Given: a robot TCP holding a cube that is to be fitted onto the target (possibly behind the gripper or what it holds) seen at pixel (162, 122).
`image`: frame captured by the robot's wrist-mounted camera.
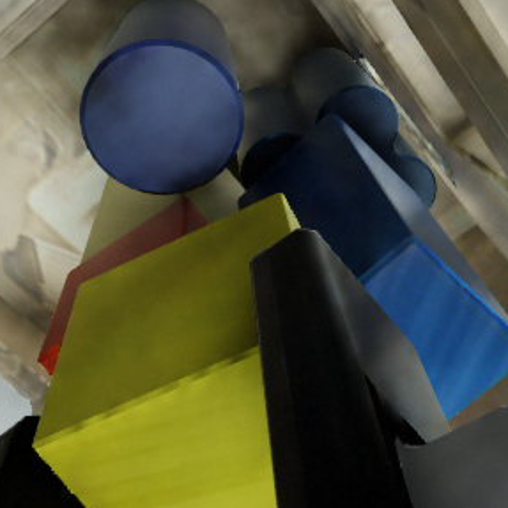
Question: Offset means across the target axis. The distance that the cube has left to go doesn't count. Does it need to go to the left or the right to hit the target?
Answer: left
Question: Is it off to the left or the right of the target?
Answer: right
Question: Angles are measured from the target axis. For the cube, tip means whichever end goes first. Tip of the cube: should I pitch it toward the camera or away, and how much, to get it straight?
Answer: Away, 3°
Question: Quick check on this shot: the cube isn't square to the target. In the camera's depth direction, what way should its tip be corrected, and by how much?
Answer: Away from the camera, 3°
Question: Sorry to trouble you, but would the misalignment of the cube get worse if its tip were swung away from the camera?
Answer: No
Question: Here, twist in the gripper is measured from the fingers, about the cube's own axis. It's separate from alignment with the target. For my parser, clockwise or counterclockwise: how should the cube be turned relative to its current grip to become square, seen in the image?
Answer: counterclockwise
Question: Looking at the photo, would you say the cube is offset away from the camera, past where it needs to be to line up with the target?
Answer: Yes
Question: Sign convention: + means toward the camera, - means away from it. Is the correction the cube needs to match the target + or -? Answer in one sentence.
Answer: The correction is +.
